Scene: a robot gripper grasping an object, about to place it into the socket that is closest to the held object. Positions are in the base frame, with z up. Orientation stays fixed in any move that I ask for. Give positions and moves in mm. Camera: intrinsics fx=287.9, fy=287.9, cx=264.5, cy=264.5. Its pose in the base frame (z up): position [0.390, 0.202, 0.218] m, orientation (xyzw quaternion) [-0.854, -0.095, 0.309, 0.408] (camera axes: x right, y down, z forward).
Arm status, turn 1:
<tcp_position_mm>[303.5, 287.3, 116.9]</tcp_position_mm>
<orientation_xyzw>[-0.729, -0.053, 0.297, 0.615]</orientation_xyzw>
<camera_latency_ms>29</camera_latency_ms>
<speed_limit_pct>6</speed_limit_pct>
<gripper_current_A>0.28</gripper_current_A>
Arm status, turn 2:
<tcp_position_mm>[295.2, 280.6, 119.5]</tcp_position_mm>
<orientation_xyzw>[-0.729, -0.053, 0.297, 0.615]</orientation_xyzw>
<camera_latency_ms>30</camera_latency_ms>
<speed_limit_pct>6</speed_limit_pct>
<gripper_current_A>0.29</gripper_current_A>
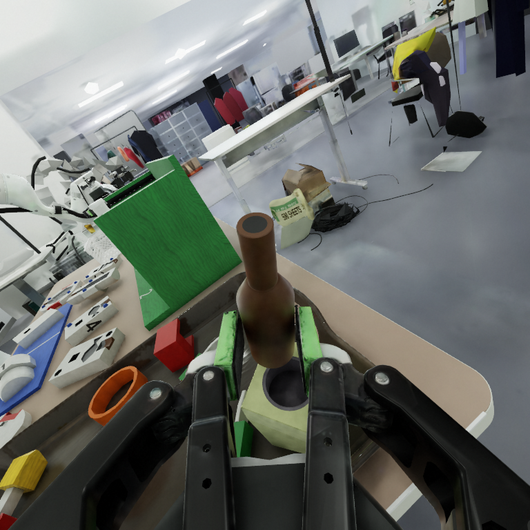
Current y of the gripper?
280.6
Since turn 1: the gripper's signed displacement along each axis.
[-8.3, -6.7, 2.6]
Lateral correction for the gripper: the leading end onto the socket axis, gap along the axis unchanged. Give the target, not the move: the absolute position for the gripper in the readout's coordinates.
[307.0, 271.4, 113.2]
